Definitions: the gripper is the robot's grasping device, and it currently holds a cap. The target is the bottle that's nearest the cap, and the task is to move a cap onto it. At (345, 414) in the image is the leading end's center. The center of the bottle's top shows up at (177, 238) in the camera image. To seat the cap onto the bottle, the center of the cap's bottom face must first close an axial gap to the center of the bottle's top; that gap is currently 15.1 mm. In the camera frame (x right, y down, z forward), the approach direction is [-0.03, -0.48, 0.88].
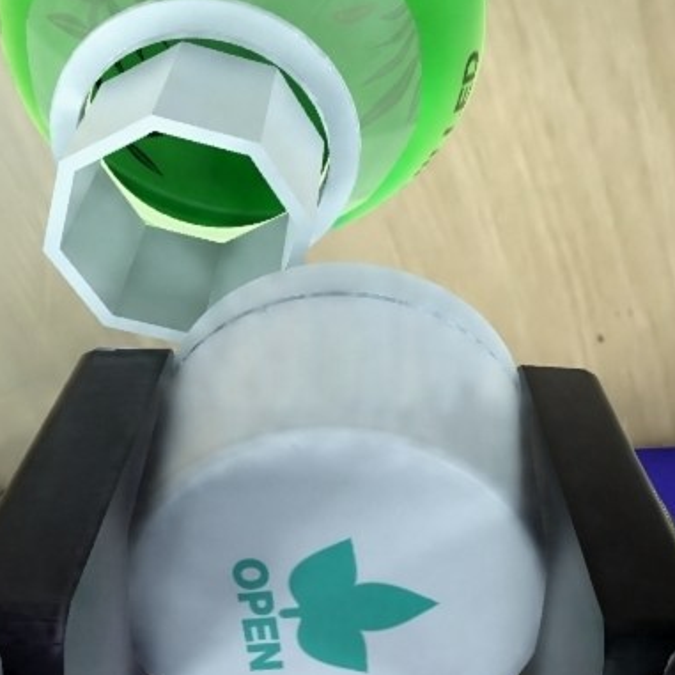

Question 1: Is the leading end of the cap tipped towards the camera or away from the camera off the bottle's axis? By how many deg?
Away, 1.4°
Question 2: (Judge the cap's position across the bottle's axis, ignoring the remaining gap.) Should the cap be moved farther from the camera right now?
No
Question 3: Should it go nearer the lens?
Yes
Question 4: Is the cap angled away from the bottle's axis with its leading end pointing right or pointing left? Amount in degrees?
Right, 0.3°
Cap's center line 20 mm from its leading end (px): (334, 602)
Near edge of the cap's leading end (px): (379, 262)
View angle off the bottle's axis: 32.7°
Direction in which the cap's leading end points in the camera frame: [-0.03, -0.46, 0.89]
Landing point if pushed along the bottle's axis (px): (350, 309)
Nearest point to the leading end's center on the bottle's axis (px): (146, 337)
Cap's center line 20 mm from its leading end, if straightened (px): (334, 607)
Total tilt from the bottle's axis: 1.4°
